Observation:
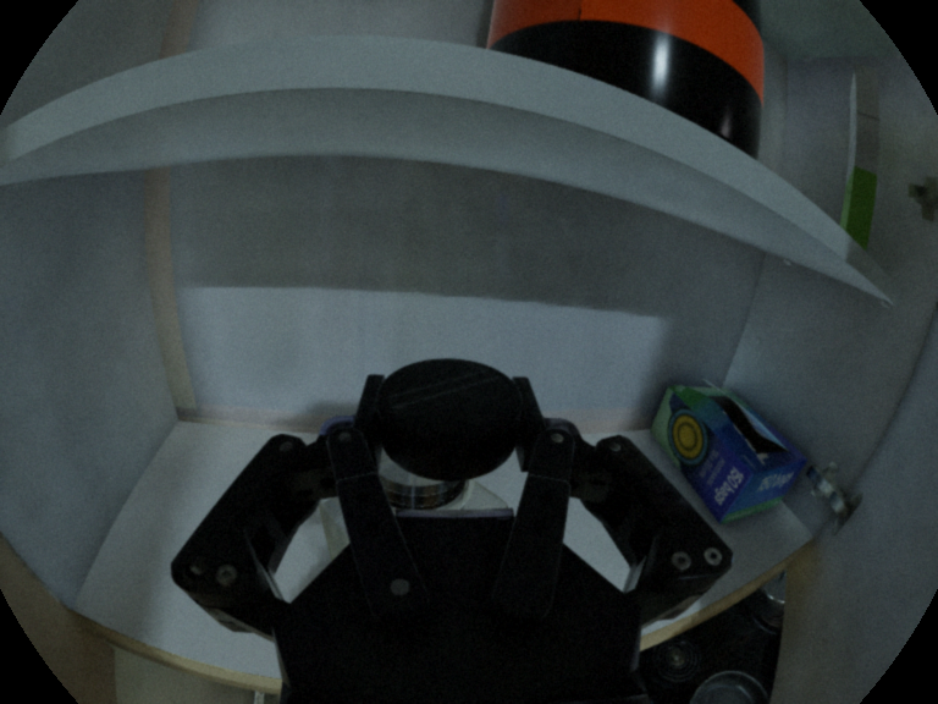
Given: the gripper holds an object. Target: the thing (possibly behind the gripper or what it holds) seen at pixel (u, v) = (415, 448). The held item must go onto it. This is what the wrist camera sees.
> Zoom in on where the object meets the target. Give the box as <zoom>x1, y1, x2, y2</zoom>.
<zoom>280, 270, 610, 600</zoom>
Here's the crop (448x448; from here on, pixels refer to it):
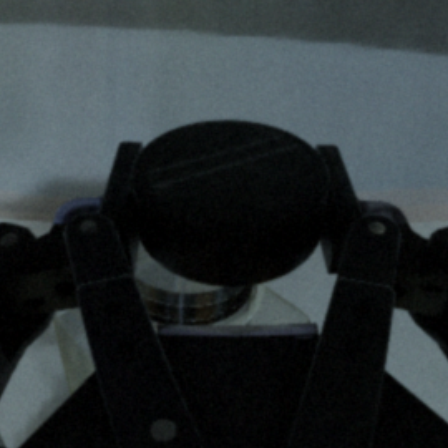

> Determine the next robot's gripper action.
Swing the object's back end 5 deg right and 3 deg away from the camera, pivoting on its bottom. Shift the object 12.9 mm left and 4.8 mm away from the camera. Then guide it straight on.
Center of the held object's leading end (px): (229, 219)
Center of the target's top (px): (185, 241)
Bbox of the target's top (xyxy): [109, 198, 261, 296]
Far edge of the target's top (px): (191, 198)
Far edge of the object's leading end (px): (231, 168)
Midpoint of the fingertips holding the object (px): (228, 161)
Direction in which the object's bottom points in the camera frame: [-0.05, 0.89, 0.46]
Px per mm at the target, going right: 3.1
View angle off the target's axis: 50 deg
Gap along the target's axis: 14.5 mm
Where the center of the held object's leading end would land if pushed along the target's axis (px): (224, 255)
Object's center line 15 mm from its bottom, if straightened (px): (234, 177)
